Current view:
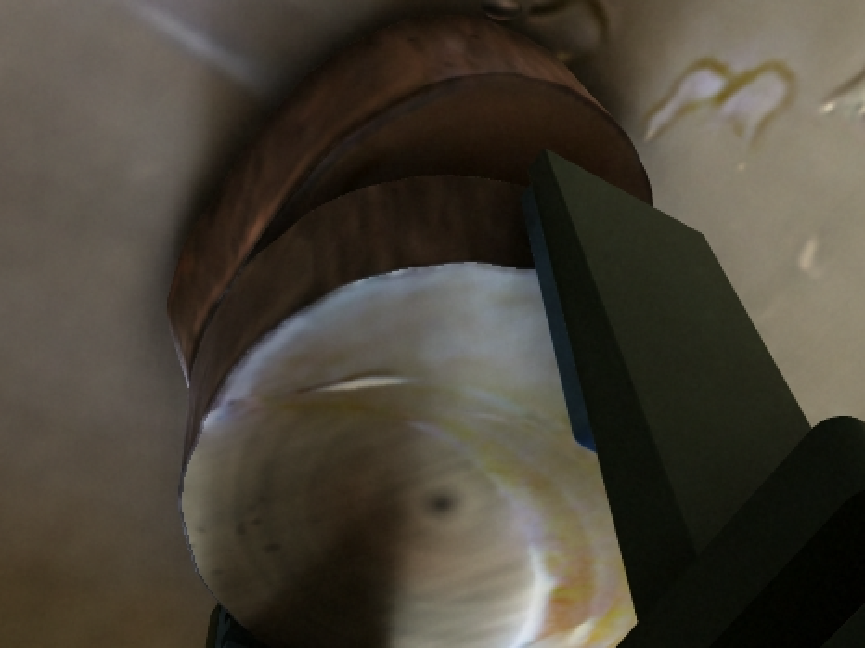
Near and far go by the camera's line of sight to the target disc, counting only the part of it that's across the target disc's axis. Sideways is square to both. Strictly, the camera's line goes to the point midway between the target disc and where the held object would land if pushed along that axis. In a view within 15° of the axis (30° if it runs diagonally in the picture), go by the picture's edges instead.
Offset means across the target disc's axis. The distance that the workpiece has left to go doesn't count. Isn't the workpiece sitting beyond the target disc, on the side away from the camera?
Yes

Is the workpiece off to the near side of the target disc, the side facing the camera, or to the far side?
far

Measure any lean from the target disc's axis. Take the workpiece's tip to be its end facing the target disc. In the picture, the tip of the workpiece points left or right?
right
